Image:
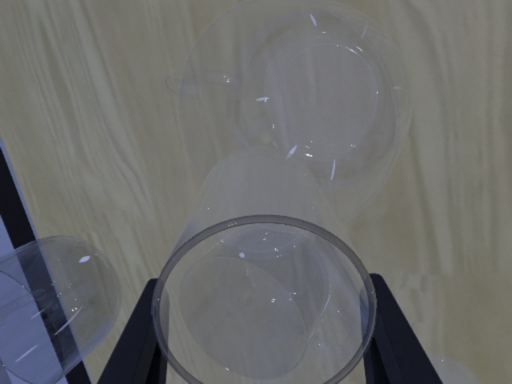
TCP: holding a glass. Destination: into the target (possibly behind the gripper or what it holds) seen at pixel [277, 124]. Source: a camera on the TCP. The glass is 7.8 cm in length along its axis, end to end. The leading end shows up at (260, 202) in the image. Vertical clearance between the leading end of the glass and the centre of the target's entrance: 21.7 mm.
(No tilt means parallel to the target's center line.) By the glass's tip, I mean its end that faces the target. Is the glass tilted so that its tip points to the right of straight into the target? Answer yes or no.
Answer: no
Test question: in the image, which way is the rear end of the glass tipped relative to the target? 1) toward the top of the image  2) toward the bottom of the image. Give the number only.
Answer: 1
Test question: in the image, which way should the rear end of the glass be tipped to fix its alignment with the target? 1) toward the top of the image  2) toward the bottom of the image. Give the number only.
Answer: 2
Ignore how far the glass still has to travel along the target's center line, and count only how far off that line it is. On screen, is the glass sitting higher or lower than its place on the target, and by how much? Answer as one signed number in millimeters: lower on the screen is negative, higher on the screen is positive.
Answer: -26.4 mm
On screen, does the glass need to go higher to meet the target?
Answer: Yes
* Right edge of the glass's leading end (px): (318, 203)
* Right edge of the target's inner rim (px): (395, 138)
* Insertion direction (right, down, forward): [0.43, -0.35, 0.83]
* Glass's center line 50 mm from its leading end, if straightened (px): (191, 262)
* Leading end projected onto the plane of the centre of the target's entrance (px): (280, 184)
